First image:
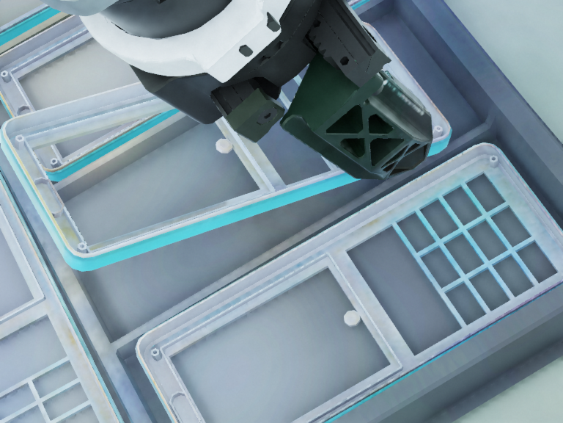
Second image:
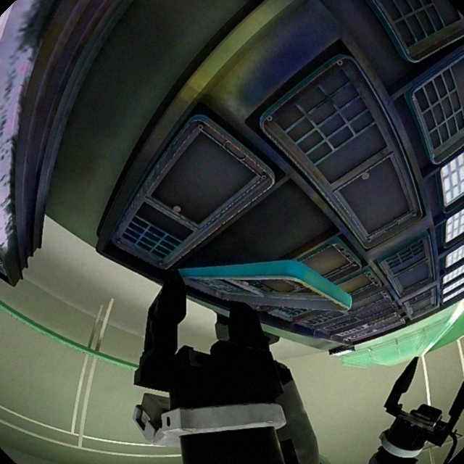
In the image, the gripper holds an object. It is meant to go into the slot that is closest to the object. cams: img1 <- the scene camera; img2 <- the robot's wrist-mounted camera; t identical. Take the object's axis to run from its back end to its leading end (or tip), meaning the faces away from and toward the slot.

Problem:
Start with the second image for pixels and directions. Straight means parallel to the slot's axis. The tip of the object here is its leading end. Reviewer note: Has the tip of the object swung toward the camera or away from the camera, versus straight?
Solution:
The tip has swung 17.0° toward the camera.
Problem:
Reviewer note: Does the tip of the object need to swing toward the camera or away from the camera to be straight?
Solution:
The tip needs to swing 17.0° away from the camera.
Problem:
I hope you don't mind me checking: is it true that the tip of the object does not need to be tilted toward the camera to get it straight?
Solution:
Yes
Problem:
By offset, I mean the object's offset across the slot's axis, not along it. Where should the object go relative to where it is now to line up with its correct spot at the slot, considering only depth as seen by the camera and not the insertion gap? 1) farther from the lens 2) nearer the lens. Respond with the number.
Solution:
1
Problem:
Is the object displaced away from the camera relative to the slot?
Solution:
No
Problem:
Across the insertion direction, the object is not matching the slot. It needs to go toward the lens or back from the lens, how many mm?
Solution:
Back from the lens, 10.8 mm.
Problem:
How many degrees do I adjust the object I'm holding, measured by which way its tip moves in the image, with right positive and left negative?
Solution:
-14.3°
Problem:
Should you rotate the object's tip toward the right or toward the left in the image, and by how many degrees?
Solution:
Toward the left, 14.3°
